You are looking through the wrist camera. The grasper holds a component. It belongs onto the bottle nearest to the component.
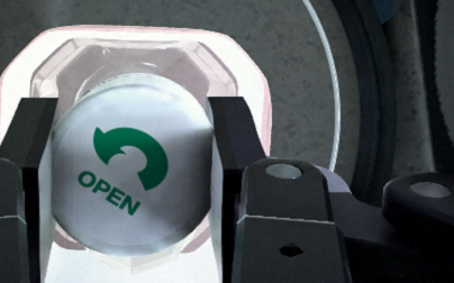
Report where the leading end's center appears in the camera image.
[135, 153]

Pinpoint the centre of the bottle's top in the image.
[134, 213]

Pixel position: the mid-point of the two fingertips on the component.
[134, 144]

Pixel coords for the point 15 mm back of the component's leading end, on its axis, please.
[135, 165]

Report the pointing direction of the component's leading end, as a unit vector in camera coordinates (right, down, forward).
[-0.02, -0.03, 1.00]

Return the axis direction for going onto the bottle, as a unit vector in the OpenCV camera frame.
[-0.03, 0.01, 1.00]

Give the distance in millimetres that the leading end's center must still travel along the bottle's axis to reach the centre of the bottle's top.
Can't tell exactly when looking along the axis: roughly 0 to 12 mm. A look from the side would settle it.

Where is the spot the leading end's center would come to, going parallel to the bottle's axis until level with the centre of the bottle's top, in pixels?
[135, 150]

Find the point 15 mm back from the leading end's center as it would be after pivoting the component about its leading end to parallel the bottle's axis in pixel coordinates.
[136, 162]

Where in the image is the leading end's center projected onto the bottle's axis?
[135, 218]

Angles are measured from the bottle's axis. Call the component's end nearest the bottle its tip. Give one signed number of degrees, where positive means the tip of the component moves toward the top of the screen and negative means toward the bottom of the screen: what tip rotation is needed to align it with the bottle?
-2

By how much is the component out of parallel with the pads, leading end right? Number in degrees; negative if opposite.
0

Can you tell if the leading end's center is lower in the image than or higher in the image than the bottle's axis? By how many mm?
12.7 mm higher

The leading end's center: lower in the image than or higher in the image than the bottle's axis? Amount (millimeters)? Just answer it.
12.7 mm higher

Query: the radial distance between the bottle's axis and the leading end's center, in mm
12.7
